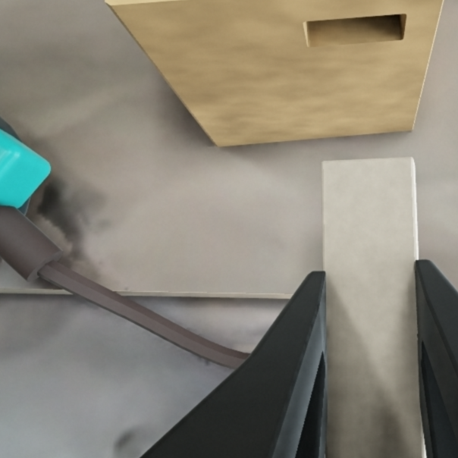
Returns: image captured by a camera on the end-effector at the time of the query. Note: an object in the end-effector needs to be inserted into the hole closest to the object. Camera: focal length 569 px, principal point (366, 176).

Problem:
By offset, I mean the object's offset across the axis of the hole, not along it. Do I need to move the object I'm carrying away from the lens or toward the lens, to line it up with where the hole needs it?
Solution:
I need to move it toward the lens.
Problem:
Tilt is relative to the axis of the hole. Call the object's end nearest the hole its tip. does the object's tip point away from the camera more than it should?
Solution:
no
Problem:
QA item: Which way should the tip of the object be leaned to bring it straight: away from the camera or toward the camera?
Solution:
The tip should be leaned 6.7° away from the camera.
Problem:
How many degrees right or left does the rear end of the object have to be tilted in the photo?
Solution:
4.0° right.
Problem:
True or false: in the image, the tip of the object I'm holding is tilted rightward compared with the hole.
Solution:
True
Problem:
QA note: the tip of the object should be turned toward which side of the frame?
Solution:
Left
